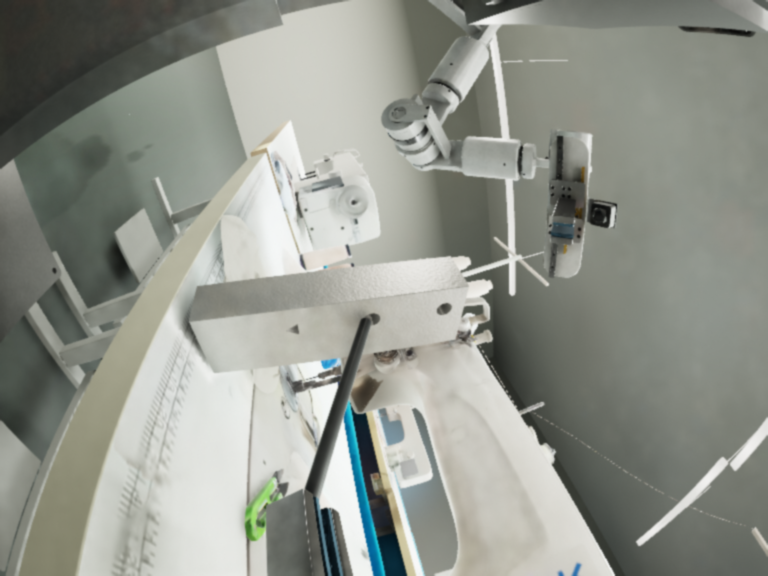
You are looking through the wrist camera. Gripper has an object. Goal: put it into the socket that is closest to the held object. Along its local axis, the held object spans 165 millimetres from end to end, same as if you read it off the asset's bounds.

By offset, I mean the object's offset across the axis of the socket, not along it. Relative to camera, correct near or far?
Far

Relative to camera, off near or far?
Near

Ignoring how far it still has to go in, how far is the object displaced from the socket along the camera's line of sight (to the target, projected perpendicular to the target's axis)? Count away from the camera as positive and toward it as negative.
-2 mm

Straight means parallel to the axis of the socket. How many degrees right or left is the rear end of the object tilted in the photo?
21° left.

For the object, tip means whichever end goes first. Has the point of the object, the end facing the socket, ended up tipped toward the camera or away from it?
Away from it

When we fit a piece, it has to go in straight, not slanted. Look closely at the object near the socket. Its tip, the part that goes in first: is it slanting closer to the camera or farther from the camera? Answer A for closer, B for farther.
B

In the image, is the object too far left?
Yes
